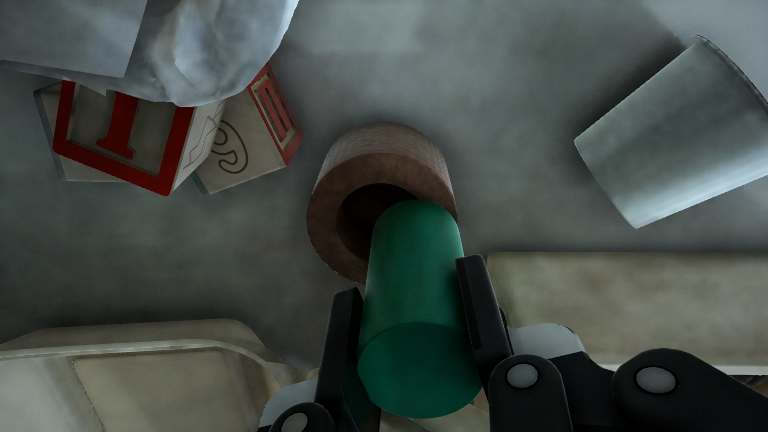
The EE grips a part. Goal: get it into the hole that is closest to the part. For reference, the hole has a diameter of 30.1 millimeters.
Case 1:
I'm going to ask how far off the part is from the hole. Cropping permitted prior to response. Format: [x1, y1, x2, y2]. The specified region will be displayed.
[250, 60, 600, 410]
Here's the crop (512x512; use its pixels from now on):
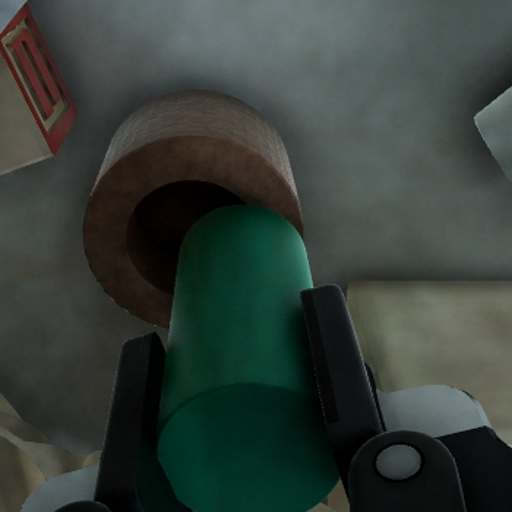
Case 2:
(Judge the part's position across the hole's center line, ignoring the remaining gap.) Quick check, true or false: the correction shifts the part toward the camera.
True
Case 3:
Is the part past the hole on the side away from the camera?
Yes
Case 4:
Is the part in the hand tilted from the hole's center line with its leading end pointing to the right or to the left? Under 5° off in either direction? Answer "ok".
ok
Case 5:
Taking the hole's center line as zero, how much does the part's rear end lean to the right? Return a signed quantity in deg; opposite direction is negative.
-0.5
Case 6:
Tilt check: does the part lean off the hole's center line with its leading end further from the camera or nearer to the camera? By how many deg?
0.0°
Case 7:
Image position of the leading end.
(242, 260)
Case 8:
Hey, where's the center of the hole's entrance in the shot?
(193, 241)
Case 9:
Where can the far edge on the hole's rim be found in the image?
(194, 299)
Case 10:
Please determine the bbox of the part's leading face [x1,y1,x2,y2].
[178, 203, 306, 313]
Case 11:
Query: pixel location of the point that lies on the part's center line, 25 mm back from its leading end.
(245, 325)
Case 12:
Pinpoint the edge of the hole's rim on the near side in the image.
(191, 179)
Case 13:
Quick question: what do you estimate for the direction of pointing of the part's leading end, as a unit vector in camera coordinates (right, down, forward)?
[0.03, -0.46, 0.89]
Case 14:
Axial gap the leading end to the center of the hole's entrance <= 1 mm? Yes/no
yes
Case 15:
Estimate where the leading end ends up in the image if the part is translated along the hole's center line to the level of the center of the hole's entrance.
(242, 260)
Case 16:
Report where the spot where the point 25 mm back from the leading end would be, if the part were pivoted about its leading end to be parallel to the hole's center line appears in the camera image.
(247, 325)
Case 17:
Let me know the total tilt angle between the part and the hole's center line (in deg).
0.5
